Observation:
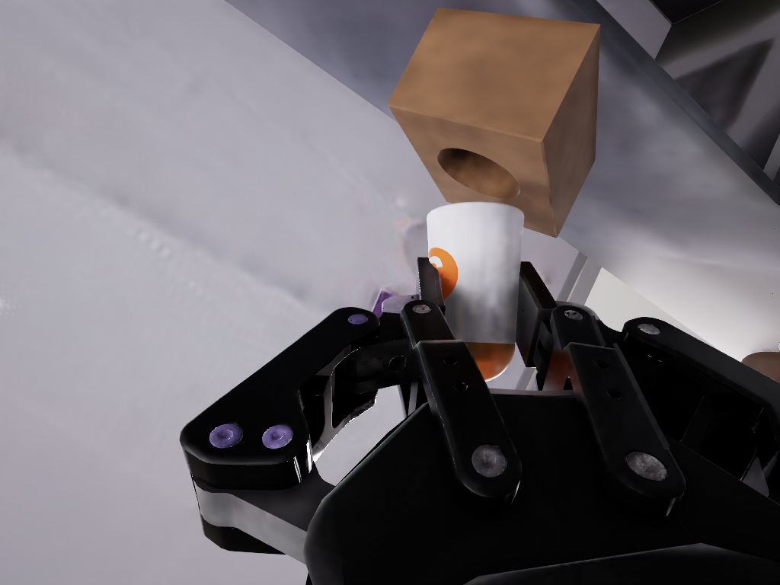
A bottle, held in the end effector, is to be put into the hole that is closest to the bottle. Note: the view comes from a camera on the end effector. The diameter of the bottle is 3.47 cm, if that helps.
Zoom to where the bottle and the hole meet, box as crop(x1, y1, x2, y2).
crop(260, 40, 650, 430)
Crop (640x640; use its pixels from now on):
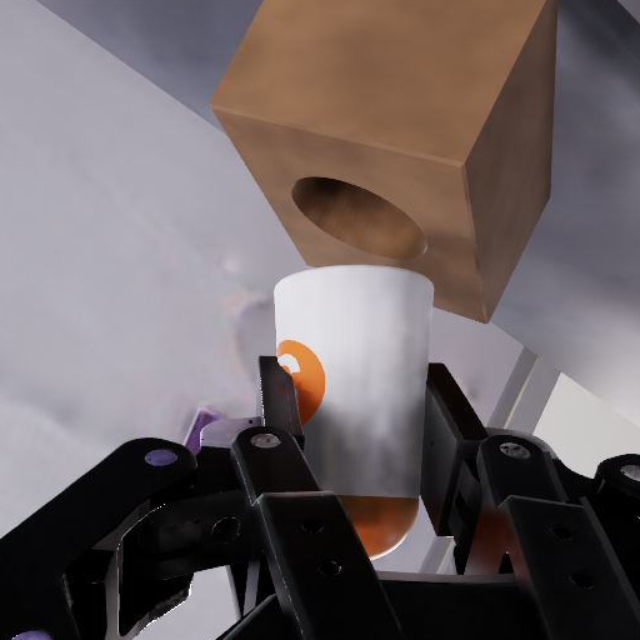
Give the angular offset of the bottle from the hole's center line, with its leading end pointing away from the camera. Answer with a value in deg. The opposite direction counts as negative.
1
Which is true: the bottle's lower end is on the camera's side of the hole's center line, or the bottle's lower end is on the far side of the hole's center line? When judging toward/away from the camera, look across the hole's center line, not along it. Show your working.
Leading end at [352, 288], hole at [357, 220]
Gap along the axis ≈ 20.3 mm
Pushed straight in, it lands at [392, 208]
Its miss has a component of 25.5 px towards the camera
Scale that way ≈ 1.72 px/mm
Offset = 25.5 / 1.72 = 14.8 mm
Final answer: camera's side
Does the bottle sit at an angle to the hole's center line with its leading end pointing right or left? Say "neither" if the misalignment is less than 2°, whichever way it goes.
left
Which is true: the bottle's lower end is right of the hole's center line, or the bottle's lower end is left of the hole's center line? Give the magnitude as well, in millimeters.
right, 6.1 mm
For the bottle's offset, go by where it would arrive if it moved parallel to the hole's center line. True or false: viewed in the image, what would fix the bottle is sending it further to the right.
False
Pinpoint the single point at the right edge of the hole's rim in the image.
[424, 252]
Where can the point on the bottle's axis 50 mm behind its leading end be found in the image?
[348, 514]
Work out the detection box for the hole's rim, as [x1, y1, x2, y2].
[291, 176, 427, 259]
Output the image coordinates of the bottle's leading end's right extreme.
[431, 290]
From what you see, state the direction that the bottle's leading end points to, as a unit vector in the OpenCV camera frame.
[0.04, -0.99, 0.12]
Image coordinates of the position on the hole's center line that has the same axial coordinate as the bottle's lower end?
[320, 293]
